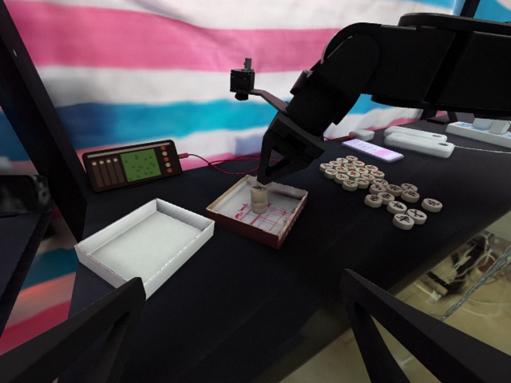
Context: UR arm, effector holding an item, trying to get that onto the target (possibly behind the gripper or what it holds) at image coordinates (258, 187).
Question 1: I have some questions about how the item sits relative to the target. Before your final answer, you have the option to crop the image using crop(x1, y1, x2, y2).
crop(230, 140, 330, 240)
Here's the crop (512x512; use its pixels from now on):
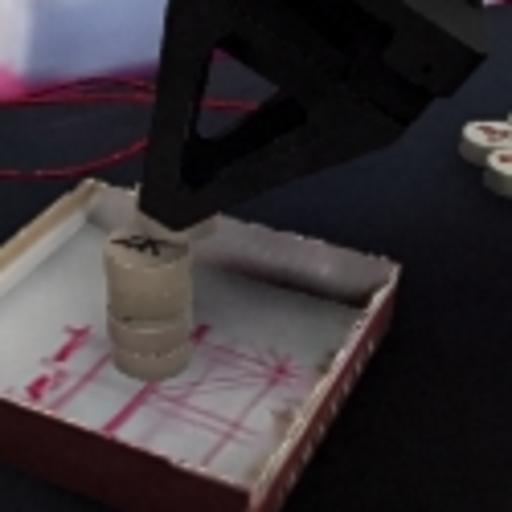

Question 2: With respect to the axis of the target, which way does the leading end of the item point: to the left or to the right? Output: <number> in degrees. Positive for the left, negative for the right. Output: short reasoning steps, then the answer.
Leading end at [177, 220]
10 mm back along its center line: [178, 192]
If it were straight, that would be at [177, 191]
The difference has a component of 0.7 px to the right
At about 3.37 px/mm, that's 0.7 / 3.37 = 0.2 mm
Its top leans asin(0.2 / 10) = 1° that way, so its leading end points to the left
Final answer: 1

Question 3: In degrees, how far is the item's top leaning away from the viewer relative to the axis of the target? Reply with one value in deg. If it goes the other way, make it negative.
0

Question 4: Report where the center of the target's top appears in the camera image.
[147, 243]

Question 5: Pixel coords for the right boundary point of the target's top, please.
[191, 244]

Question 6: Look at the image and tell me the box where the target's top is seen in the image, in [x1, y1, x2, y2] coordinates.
[103, 221, 190, 267]

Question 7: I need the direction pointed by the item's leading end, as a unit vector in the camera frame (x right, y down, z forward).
[-0.02, 0.84, 0.55]

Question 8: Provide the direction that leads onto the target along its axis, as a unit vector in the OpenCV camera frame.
[0.00, 0.84, 0.54]

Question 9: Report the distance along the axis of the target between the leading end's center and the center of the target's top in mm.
6.1 mm

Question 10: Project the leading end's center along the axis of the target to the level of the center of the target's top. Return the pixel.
[176, 237]
